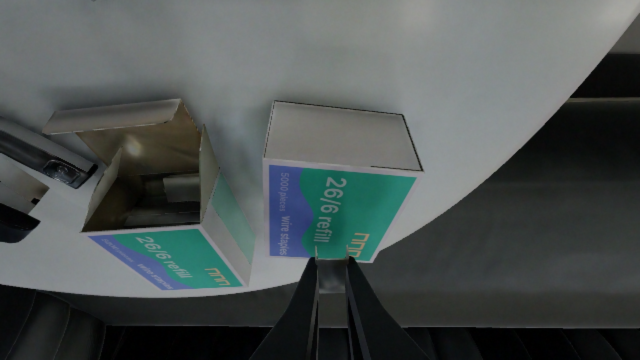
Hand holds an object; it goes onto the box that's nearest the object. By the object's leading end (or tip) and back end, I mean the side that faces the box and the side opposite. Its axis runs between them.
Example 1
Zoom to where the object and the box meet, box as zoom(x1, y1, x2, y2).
zoom(210, 20, 490, 300)
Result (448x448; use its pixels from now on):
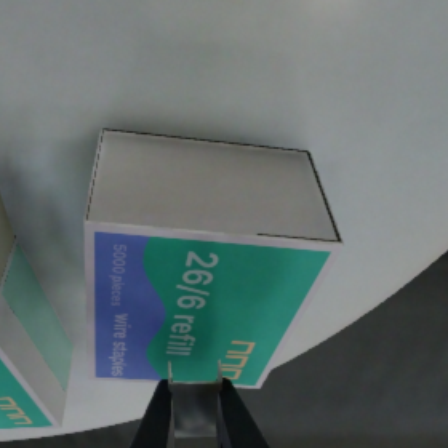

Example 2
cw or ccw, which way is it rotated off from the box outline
ccw

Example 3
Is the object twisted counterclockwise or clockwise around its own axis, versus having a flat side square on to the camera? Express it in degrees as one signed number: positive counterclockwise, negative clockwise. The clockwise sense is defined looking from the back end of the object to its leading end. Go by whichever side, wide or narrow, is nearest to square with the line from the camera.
-1.2

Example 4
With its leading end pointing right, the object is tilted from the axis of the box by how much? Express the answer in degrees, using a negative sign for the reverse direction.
-0.4

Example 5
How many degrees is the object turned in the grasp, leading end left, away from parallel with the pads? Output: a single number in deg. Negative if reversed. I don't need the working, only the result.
0.5

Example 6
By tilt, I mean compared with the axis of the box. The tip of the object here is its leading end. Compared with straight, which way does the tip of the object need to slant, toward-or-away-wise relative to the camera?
Toward the camera

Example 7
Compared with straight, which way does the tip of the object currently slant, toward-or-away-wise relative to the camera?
Away from the camera

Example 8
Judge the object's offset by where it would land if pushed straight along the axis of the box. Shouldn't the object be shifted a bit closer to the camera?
Yes

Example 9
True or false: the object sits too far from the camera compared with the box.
True

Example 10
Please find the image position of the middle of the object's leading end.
(194, 390)

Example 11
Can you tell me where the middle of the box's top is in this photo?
(192, 325)

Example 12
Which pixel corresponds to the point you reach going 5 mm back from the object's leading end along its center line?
(195, 409)

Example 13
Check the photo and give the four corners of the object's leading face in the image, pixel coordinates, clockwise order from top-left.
(168, 361), (220, 359), (216, 415), (172, 416)

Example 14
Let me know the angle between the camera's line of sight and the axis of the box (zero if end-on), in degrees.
56.6°

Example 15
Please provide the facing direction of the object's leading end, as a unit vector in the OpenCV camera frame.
[-0.01, -0.72, 0.70]

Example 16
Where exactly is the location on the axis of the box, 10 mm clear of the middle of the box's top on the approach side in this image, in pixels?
(193, 360)

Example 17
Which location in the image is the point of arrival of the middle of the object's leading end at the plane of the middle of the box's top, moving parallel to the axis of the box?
(193, 354)

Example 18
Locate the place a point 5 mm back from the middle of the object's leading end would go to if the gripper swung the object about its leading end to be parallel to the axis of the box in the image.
(195, 409)

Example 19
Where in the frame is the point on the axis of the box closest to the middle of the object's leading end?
(194, 363)
